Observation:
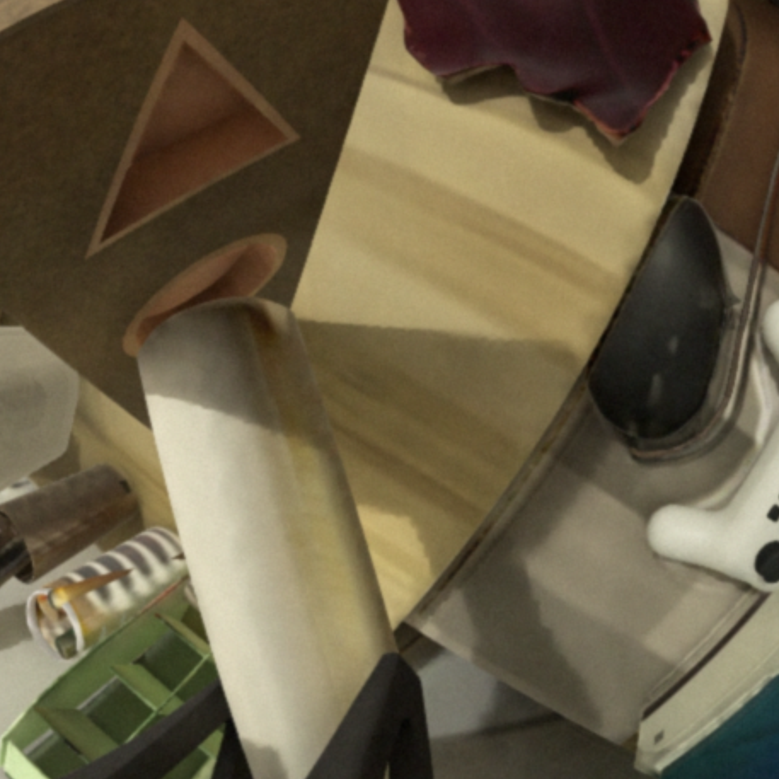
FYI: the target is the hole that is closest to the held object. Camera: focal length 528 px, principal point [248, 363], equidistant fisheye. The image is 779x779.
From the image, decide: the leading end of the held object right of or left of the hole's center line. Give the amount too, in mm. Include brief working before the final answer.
Leading end at [214, 328], hole at [208, 298]
Gap along the axis ≈ 9.9 mm
Pushed straight in, it lands at [194, 300]
Its miss has a component of 12.3 px left
Scale that way ≈ 3.56 px/mm
Offset = 12.3 / 3.56 = 3.5 mm
=> Left, 3.5 mm
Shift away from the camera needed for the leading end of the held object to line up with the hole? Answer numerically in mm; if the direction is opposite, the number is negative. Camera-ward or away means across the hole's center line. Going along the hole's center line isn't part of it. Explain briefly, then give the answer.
Leading end at [214, 328], hole at [208, 298]
Gap along the axis ≈ 9.9 mm
Pushed straight in, it lands at [194, 300]
Its miss has a component of 6.9 px toward the camera
Scale that way ≈ 1.14 px/mm
Offset = 6.9 / 1.14 = 6.1 mm
=> 6.1
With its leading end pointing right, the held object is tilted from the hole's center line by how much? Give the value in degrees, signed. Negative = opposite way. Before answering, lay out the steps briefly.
Leading end at [214, 328]
50 mm back along its center line: [265, 510]
If it were straight, that would be at [321, 482]
The difference has a component of 60.4 px left
At about 3.93 px/mm, that's 60.4 / 3.93 = 15.4 mm
Its back end leans asin(15.4 / 50) = 18° that way, so its leading end points right
=> 18
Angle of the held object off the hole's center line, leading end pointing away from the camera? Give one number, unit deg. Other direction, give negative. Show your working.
If it were straight, the held object would be seen about 75° from end-on
It's seen about 68° from end-on
Its back end leans 75 - 68 = 7° toward the camera, so its leading end points away from the camera
=> 7
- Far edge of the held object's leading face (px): [226, 349]
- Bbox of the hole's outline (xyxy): [135, 243, 276, 349]
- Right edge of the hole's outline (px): [277, 251]
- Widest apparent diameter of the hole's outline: 167 px
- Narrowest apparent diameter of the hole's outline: 54 px
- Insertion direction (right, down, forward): [-0.57, -0.81, 0.18]
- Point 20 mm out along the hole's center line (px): [247, 354]
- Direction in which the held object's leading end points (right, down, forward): [-0.27, -0.92, 0.29]
